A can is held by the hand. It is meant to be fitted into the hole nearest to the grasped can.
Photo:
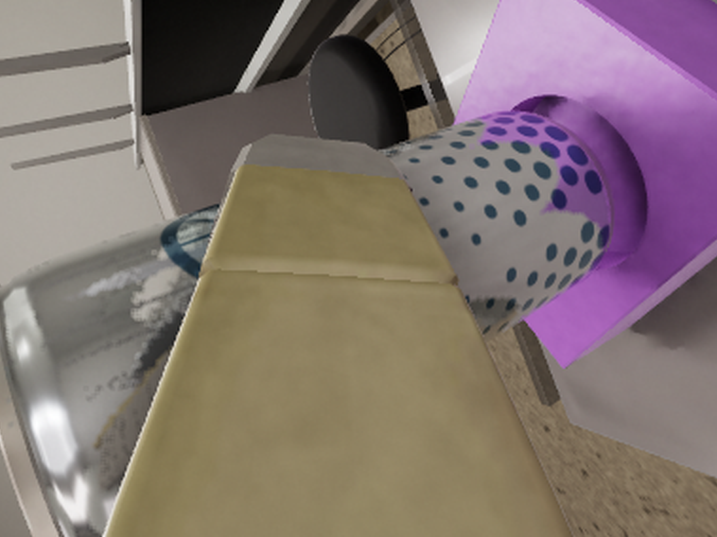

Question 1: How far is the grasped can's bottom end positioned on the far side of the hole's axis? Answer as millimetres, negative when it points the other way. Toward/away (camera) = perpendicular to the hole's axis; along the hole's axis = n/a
-3

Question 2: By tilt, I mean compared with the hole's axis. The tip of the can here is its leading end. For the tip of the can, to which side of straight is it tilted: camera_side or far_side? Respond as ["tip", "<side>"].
["tip", "far_side"]

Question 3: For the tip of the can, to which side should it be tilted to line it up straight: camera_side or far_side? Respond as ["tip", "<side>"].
["tip", "camera_side"]
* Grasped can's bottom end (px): (539, 192)
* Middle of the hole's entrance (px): (559, 184)
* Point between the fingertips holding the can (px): (295, 250)
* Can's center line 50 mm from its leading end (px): (408, 253)
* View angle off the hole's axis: 46 degrees
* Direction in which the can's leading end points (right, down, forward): [0.83, -0.29, 0.48]
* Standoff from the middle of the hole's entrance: 11 mm
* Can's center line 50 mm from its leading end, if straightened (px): (398, 256)
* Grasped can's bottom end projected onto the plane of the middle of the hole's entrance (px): (566, 180)
